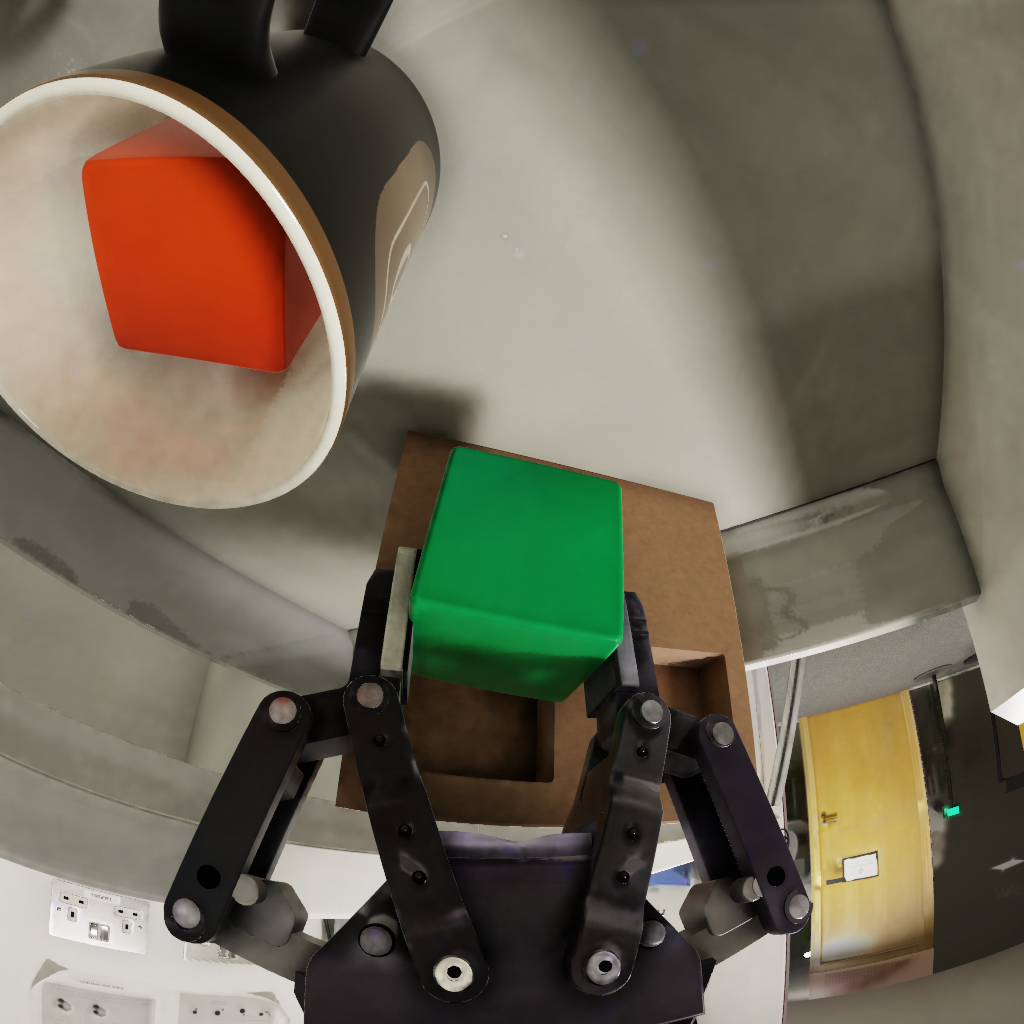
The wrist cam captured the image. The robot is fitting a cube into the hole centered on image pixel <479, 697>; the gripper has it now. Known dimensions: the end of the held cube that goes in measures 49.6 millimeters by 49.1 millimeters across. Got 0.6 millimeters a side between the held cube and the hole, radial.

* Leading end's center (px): (497, 620)
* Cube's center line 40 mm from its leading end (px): (521, 554)
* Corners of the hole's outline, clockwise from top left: (409, 610), (555, 634), (553, 782), (388, 766)
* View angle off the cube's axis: 27°
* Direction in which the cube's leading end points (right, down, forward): [-0.18, 0.60, 0.78]
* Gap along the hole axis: 4.2 mm
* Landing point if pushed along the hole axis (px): (494, 624)
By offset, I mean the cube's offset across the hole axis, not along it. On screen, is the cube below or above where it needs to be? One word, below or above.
above
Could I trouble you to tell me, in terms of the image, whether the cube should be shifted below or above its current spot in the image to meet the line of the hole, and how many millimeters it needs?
Below, 25.4 mm
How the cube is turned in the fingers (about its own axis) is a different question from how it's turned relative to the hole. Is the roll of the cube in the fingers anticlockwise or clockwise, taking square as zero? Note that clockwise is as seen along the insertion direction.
Clockwise
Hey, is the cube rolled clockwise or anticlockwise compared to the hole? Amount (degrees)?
Clockwise, 5°
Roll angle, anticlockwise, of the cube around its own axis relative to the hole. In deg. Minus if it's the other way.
-5
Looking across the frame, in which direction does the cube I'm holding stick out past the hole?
To the right.
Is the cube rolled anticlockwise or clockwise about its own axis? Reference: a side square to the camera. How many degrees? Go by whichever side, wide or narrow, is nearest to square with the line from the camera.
Anticlockwise, 10°
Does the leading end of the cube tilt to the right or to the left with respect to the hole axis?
Right
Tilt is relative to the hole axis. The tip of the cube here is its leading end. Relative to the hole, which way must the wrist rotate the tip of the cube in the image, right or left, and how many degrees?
Left, 6 degrees
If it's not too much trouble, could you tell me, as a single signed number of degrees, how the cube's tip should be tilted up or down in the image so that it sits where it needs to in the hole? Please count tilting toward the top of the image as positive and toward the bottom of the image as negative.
+2°
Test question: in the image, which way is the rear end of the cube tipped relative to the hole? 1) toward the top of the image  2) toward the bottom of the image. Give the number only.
1
